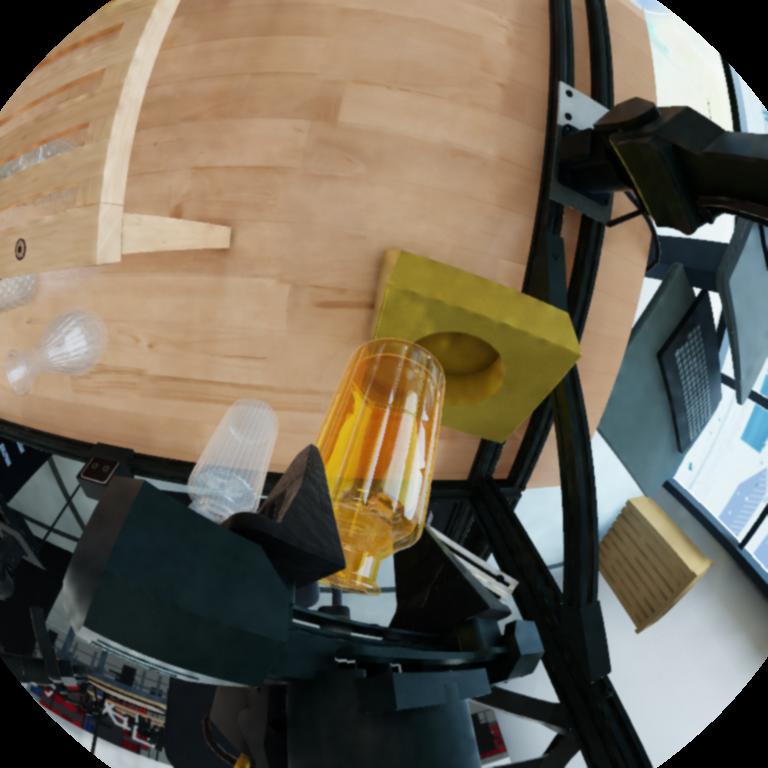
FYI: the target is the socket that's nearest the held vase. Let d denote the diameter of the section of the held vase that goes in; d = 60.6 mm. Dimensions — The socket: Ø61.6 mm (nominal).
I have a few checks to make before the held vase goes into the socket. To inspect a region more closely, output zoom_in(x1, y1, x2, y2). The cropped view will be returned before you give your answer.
zoom_in(180, 240, 600, 660)
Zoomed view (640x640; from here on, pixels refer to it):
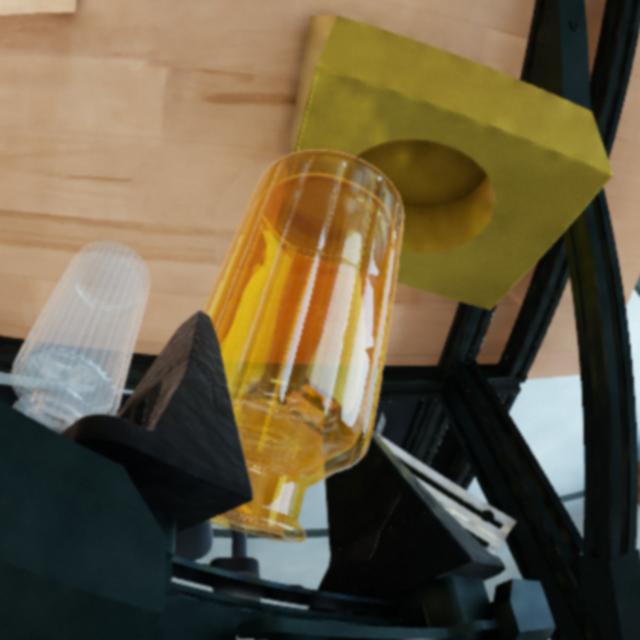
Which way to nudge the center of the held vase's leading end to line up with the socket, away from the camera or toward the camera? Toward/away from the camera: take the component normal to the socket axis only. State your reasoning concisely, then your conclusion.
Leading end at [330, 204], socket at [415, 202]
Gap along the axis ≈ 0.8 mm
Pushed straight in, it lands at [330, 202]
Its miss has a component of 16.1 px away from the camera
Scale that way ≈ 1.76 px/mm
Offset = 16.1 / 1.76 = 9.1 mm
=> Toward
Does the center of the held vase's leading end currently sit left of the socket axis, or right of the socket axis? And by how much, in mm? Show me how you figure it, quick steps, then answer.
Leading end at [330, 204], socket at [415, 202]
Gap along the axis ≈ 0.8 mm
Pushed straight in, it lands at [330, 202]
Its miss has a component of 83.8 px left
Scale that way ≈ 2.54 px/mm
Offset = 83.8 / 2.54 = 33.0 mm
=> 33.0 mm left
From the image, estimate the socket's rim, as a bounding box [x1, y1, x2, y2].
[337, 139, 495, 252]
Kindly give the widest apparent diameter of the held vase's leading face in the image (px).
145
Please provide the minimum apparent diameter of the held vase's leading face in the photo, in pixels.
99
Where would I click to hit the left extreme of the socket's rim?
[337, 187]
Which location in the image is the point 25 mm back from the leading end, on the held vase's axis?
[317, 252]
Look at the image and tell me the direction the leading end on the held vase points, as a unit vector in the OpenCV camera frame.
[0.22, -0.73, 0.65]
